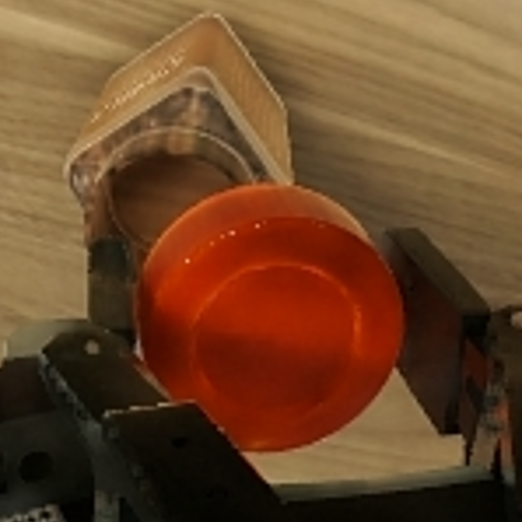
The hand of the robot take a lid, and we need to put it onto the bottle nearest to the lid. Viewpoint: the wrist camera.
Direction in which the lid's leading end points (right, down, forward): [-0.02, -0.27, 0.96]
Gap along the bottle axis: 32.8 mm
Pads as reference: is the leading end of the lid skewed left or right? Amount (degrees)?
0 degrees
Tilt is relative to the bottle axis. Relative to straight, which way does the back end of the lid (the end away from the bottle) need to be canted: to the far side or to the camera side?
Far side
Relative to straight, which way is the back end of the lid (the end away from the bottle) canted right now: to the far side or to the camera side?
Camera side
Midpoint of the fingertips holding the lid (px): (253, 277)
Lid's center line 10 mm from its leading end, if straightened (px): (260, 330)
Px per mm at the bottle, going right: 4.8
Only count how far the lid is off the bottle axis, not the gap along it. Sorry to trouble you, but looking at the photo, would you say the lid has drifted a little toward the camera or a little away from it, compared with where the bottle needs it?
toward
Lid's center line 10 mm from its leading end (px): (270, 327)
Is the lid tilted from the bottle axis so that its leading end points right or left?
Left
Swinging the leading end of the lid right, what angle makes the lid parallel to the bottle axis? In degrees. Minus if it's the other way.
9
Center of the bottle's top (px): (170, 231)
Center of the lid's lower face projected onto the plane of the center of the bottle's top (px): (259, 228)
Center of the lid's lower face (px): (260, 302)
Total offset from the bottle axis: 18.8 mm
